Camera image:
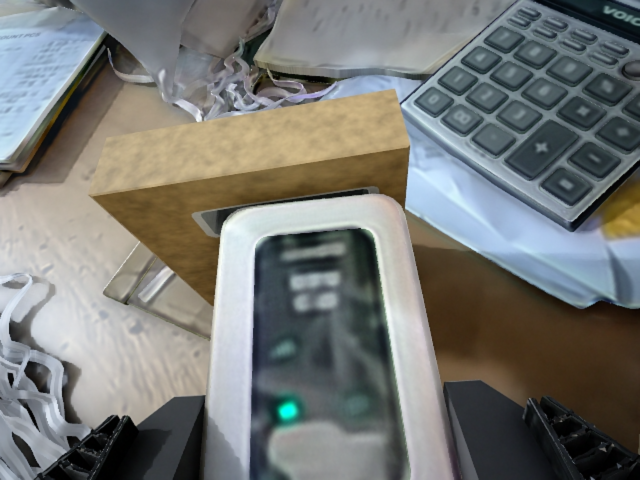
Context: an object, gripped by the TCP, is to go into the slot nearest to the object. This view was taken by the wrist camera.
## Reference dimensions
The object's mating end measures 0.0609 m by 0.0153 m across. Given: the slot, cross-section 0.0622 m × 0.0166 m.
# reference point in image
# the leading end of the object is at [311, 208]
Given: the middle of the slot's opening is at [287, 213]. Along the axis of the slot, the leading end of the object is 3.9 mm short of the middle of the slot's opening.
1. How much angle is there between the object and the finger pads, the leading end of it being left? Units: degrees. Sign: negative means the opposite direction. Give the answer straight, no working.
+1
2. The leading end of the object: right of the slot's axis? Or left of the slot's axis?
Right
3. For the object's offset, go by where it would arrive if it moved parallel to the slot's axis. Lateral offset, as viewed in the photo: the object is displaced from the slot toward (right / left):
Right
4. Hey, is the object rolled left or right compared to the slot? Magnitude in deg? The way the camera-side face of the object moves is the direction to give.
Right, 2°
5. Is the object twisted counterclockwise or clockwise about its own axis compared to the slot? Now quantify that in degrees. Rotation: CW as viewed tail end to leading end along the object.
Clockwise, 2°
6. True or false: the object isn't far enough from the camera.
True
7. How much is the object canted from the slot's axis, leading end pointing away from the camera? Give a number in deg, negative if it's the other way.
-3
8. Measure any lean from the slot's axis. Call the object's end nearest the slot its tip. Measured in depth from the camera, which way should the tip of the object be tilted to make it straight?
Away from the camera
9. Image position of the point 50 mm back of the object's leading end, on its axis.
[320, 355]
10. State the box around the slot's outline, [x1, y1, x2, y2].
[198, 187, 371, 236]
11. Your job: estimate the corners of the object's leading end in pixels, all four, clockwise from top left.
[234, 205], [384, 188], [383, 211], [246, 226]
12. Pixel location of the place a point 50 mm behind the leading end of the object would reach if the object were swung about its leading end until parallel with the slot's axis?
[321, 352]
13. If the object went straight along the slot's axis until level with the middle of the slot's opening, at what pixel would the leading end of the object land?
[311, 199]
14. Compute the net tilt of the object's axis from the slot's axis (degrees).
3°
